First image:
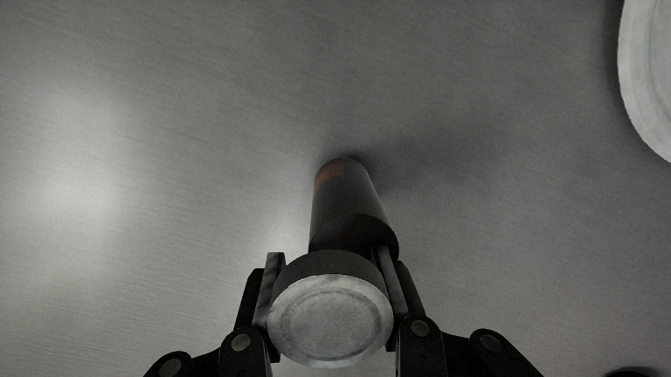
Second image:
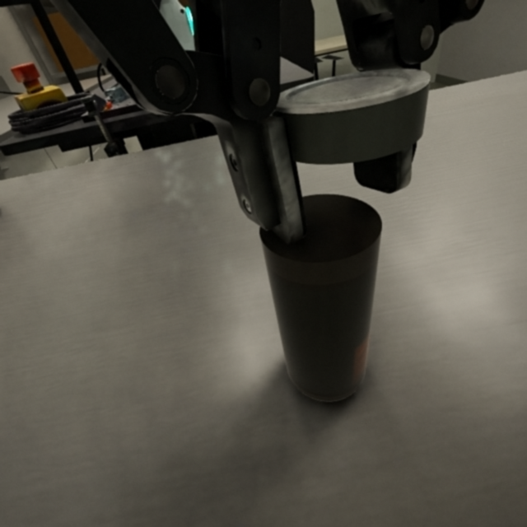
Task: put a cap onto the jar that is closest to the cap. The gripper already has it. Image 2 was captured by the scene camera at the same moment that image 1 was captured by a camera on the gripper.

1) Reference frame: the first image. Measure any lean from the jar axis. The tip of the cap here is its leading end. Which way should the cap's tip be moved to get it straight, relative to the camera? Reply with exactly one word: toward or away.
away

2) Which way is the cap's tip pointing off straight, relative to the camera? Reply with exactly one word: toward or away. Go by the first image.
toward

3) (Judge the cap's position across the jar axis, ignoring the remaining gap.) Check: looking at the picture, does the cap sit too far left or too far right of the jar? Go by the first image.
Too far left

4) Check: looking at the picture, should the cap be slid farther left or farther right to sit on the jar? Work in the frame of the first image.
Farther right
